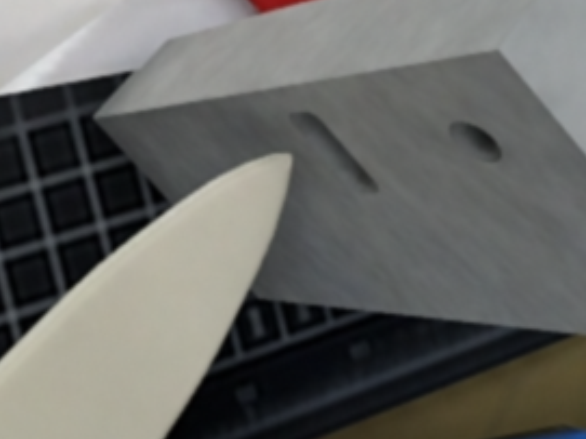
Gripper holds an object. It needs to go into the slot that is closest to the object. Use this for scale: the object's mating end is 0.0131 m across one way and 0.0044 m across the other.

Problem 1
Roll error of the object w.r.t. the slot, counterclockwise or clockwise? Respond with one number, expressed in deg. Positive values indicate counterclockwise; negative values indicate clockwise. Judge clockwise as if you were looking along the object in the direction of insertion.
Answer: 2

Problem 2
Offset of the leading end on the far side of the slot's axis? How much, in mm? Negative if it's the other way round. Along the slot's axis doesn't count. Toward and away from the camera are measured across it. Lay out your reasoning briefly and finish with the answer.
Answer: Leading end at (286, 154), slot at (334, 153)
Gap along the axis ≈ 2.9 mm
Pushed straight in, it lands at (298, 139)
Its miss has a component of 11.3 px farther from the camera
Scale that way ≈ 3.19 px/mm
Offset = 11.3 / 3.19 = 3.5 mm
=> 3.5

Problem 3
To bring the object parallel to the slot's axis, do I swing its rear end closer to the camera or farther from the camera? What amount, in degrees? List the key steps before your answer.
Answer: If it were straight, the object would be seen about 66° from end-on
It's seen about 65° from end-on
Its rear end leans 66 - 65 = 1° closer to the camera, so its leading end points farther from the camera
=> farther, 1 deg

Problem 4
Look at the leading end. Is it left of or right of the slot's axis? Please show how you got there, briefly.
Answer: Leading end at (286, 154), slot at (334, 153)
Gap along the axis ≈ 2.9 mm
Pushed straight in, it lands at (298, 139)
Its miss has a component of 35.8 px left
Scale that way ≈ 7.59 px/mm
Offset = 35.8 / 7.59 = 4.7 mm
=> left
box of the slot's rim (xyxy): [290, 111, 378, 193]
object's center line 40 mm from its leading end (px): (103, 376)
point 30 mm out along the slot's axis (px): (196, 319)
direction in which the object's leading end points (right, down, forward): [0.65, -0.69, 0.31]
